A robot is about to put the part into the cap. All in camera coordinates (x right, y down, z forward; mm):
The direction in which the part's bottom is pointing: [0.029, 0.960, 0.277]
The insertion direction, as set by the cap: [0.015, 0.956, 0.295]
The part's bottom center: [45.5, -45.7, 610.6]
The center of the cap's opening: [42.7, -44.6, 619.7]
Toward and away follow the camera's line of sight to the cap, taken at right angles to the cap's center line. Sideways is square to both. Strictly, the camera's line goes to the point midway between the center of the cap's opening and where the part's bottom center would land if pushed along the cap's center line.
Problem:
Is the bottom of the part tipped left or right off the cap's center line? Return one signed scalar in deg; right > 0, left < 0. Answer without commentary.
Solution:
1
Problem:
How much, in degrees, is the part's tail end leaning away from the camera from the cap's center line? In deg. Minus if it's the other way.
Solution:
1
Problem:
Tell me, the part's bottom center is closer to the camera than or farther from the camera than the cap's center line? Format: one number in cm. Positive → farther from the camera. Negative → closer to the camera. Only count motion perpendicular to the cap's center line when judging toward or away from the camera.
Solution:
-0.8
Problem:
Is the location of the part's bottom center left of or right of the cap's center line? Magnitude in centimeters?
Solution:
0.3 cm right
